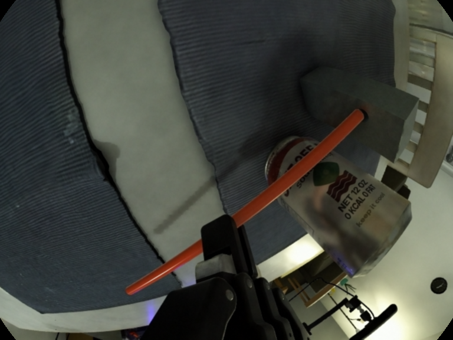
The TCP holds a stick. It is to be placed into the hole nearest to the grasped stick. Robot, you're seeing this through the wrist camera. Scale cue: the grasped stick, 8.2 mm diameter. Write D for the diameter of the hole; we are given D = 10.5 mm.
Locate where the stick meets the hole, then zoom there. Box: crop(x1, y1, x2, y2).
crop(300, 50, 400, 150)
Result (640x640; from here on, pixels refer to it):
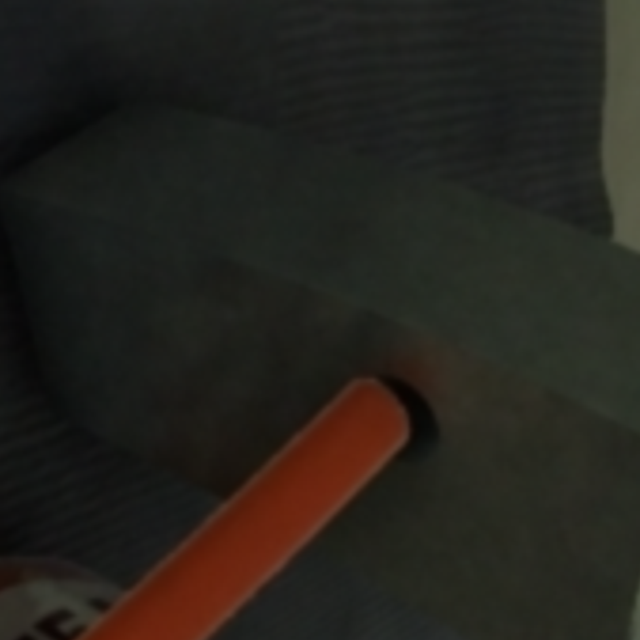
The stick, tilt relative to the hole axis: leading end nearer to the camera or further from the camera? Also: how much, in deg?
Nearer, 9 degrees
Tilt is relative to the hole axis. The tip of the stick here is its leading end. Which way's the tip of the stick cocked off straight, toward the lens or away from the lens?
Toward
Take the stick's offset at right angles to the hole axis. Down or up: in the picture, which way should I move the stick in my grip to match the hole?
down
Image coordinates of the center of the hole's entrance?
[398, 420]
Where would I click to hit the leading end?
[380, 410]
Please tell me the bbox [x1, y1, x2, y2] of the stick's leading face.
[349, 377, 410, 444]
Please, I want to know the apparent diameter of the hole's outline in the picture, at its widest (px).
102 px
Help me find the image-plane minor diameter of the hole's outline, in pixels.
65 px
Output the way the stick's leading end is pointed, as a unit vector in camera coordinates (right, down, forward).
[0.76, -0.63, -0.13]
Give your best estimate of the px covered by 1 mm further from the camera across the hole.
6.2
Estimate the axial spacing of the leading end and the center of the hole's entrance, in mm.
2 mm
